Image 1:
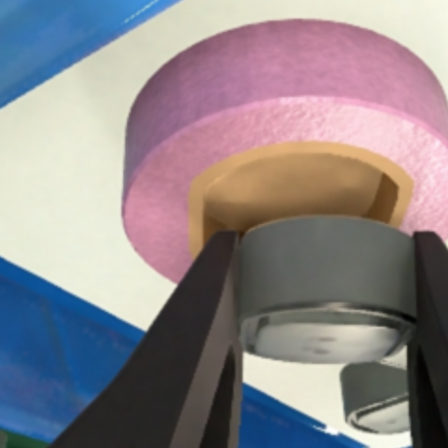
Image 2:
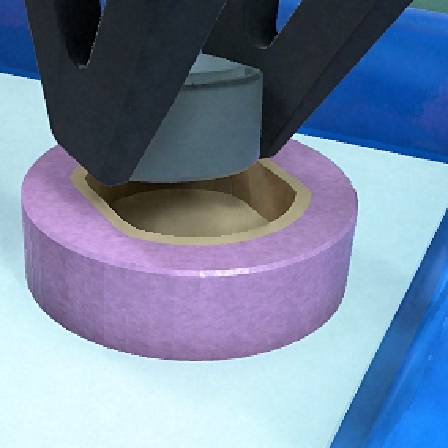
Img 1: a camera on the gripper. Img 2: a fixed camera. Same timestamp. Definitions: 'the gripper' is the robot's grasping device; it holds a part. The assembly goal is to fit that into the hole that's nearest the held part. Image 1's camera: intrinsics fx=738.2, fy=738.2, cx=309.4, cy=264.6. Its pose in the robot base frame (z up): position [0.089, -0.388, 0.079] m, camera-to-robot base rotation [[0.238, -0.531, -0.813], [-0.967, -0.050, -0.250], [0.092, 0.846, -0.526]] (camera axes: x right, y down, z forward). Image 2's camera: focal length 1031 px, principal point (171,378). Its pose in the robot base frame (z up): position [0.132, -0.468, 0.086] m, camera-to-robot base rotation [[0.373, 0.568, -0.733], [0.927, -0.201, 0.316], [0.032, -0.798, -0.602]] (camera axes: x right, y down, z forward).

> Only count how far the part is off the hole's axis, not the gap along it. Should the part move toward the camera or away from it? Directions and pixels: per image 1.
toward
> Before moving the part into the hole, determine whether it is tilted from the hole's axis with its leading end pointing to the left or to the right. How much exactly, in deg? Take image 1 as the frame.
right, 6°
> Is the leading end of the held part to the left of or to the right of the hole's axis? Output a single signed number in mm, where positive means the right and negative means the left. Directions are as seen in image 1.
+3.4
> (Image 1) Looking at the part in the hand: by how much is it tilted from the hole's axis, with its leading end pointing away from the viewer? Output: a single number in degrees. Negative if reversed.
-10
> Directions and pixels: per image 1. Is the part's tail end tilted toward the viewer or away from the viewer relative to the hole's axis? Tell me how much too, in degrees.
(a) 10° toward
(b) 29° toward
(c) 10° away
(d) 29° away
c
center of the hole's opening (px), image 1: (297,223)
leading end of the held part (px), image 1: (324,252)
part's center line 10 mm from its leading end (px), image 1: (324,319)
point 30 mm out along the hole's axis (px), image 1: (318,424)
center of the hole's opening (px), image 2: (189,185)
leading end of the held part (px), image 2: (161,160)
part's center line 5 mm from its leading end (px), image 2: (161,125)
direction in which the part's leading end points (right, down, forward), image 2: [-0.01, 0.90, 0.43]
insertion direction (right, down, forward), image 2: [-0.03, 0.80, 0.60]
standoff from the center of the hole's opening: 3.8 mm
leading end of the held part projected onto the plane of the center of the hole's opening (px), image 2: (160,184)
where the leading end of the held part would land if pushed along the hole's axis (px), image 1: (322,230)
